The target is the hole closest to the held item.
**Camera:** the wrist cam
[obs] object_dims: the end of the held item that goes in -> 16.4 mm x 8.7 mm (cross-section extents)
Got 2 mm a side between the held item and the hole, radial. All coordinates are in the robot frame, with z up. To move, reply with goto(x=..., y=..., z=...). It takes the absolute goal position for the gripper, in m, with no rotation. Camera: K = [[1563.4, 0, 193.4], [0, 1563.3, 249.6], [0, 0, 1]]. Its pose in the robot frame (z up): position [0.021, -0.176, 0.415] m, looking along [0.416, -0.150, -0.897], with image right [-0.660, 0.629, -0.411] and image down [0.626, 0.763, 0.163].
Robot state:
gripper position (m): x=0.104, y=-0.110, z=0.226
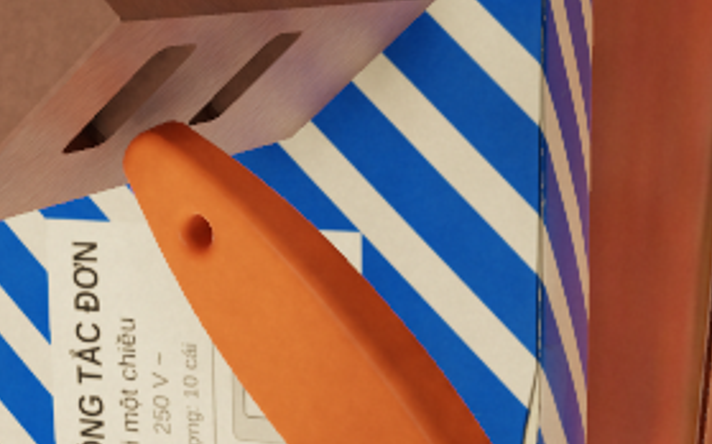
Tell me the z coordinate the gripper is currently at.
0.226 m
